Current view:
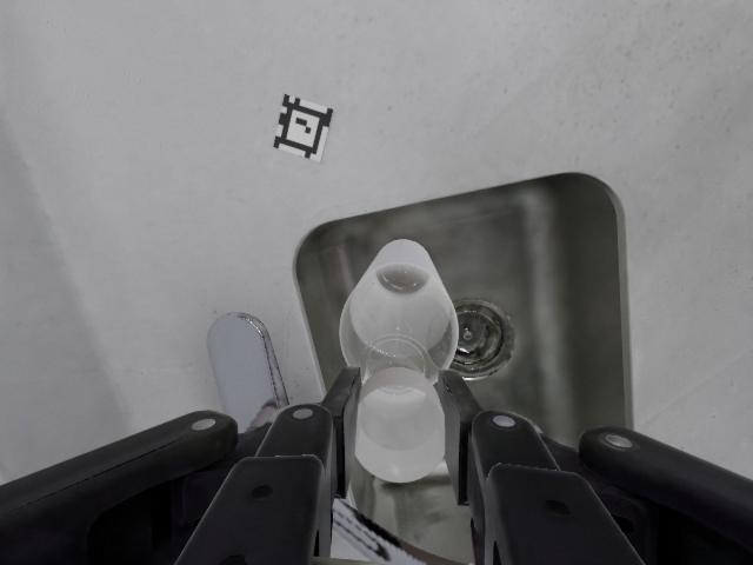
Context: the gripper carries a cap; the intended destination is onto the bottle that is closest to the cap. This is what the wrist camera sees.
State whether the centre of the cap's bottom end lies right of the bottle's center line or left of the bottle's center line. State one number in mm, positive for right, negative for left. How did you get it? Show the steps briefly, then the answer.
Leading end at (398, 409), bottle at (395, 370)
Gap along the axis ≈ 32.6 mm
Pushed straight on, it lands at (400, 364)
Its miss has a component of 4.6 px right
Scale that way ≈ 2.22 px/mm
Offset = 4.6 / 2.22 = 2.1 mm
Answer: +2.1

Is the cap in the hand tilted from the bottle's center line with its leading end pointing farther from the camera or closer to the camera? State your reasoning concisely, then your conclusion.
If it were straight, the cap would be seen about 35° from end-on
It's seen about 23° from end-on
Its rear end leans 35 - 23 = 12° closer to the camera, so its leading end points farther from the camera
Answer: farther

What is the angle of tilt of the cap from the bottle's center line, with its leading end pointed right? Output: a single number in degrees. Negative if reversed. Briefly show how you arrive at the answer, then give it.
Leading end at (398, 409)
10 mm back along its center line: (398, 422)
If it were straight, that would be at (397, 428)
The difference has a component of 0.5 px right
At about 3.15 px/mm, that's 0.5 / 3.15 = 0.2 mm
Its rear end leans asin(0.2 / 10) = 1° that way, so its leading end points left
Answer: -1

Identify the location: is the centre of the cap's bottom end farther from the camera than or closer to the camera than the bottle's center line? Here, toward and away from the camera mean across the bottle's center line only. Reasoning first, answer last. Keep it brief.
Leading end at (398, 409), bottle at (395, 370)
Gap along the axis ≈ 32.6 mm
Pushed straight on, it lands at (400, 364)
Its miss has a component of 6.1 px closer to the camera
Scale that way ≈ 2.02 px/mm
Offset = 6.1 / 2.02 = 3.0 mm
Answer: closer

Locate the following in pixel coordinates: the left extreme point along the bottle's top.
(358, 367)

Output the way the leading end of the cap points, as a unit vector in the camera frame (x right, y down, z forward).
[0.07, -0.03, 1.00]
